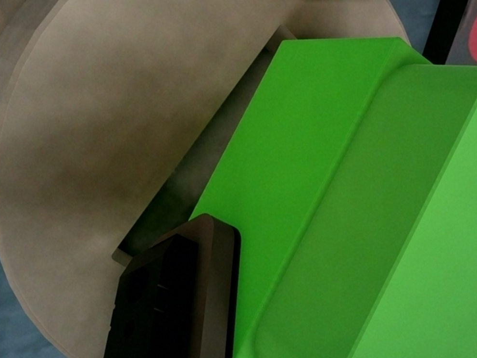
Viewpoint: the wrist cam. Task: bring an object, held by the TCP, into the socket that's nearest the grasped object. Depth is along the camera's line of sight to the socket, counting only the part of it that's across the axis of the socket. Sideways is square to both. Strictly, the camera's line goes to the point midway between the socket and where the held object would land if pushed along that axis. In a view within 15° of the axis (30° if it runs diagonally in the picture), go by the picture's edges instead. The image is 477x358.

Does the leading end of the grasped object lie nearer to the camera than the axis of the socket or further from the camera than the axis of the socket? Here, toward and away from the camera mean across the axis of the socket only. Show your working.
Leading end at (267, 192), socket at (248, 179)
Gap along the axis ≈ 8.5 mm
Pushed straight in, it lands at (249, 182)
Its miss has a component of 2.1 px further from the camera
Scale that way ≈ 3.4 px/mm
Offset = 2.1 / 3.4 = 0.6 mm
So: Further
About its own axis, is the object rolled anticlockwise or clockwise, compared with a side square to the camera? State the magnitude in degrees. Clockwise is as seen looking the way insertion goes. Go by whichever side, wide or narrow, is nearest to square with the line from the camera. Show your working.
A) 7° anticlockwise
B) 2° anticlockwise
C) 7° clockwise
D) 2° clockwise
Across its leading end, its midline runs from (205, 313) to (328, 73)
Square to the camera, that would run from (217, 317) to (317, 66)
So it's rolled about 7° clockwise
So: C
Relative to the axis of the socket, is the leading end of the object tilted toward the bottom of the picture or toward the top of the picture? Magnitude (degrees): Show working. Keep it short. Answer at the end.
Leading end at (267, 192)
50 mm back along its center line: (437, 259)
If it were straight, that would be at (431, 276)
The difference has a component of 17.7 px toward the top of the picture
At about 6.32 px/mm, that's 17.7 / 6.32 = 2.8 mm
Its rear end leans asin(2.8 / 50) = 3° that way, so its leading end points toward the bottom of the picture
So: 3° down
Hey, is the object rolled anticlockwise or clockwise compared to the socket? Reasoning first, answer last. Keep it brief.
Across its leading end, its midline runs from (205, 313) to (328, 73)
Matched to the socket, that would run from (190, 306) to (339, 84)
So it's rolled about 8° anticlockwise
So: Anticlockwise
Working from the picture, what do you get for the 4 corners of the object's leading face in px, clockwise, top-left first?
(281, 37), (369, 106), (254, 332), (148, 292)
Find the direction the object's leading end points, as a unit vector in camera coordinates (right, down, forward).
[-0.49, -0.20, 0.85]
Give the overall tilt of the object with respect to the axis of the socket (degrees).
3
